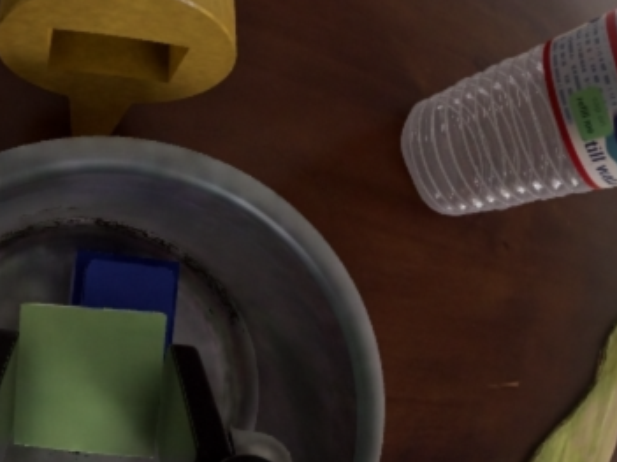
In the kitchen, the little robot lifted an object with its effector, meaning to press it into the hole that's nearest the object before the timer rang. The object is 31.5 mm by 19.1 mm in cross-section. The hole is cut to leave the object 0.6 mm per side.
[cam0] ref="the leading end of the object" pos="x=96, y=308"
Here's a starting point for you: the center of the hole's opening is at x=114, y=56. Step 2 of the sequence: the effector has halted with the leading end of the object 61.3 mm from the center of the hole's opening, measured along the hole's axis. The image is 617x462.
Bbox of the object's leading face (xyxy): [20, 303, 166, 314]
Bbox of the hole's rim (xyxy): [47, 28, 190, 83]
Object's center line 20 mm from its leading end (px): x=89, y=393
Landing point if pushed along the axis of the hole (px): x=115, y=66
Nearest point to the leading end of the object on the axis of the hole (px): x=93, y=308

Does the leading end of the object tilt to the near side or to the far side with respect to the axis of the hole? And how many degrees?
0°

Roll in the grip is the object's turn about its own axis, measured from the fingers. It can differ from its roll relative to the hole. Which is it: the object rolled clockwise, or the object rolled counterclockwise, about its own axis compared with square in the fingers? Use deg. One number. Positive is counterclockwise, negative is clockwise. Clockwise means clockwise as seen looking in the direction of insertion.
6

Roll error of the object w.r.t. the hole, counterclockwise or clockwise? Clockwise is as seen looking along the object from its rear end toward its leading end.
Counterclockwise

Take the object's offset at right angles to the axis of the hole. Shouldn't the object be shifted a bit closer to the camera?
Yes

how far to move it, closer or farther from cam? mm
closer, 4.9 mm
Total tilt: 1°
